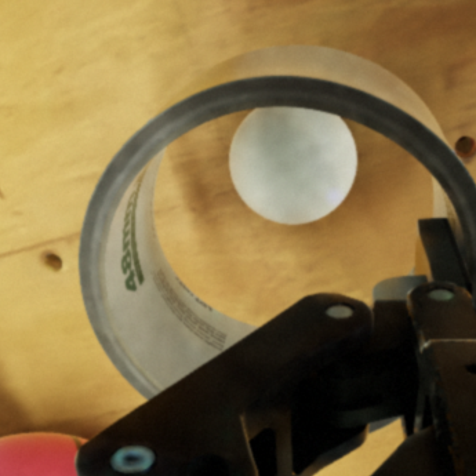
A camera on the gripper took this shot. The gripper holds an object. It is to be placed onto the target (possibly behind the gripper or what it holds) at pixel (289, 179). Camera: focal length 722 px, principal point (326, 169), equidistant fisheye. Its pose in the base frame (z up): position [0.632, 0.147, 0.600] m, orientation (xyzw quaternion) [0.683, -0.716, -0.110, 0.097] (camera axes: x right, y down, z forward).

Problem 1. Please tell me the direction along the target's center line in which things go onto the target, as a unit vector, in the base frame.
[0.00, 0.00, -1.00]
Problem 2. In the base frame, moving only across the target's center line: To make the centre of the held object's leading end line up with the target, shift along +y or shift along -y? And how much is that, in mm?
+y, 0.6 mm
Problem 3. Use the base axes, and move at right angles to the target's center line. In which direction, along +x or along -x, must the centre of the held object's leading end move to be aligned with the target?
+x
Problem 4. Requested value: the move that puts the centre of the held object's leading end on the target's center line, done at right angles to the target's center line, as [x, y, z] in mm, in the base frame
[4.7, 0.6, 0.0]
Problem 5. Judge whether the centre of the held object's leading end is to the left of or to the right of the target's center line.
Right
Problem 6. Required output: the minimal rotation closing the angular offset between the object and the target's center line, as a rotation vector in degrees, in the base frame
[0, 0, 0]
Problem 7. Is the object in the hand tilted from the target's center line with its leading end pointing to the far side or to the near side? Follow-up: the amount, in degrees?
Near side, 0.1°
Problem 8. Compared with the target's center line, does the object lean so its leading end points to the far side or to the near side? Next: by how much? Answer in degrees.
Near side, 0.1°
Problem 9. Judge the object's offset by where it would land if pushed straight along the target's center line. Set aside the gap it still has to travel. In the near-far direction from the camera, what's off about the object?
It's too far from the camera.
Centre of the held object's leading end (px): (290, 205)
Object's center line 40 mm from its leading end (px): (280, 266)
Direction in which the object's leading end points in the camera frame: [0.01, -0.29, 0.96]
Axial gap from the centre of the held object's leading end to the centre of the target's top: 9.5 mm
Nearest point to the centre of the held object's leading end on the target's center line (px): (287, 189)
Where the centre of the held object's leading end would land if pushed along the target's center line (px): (292, 194)
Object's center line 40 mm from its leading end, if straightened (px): (279, 265)
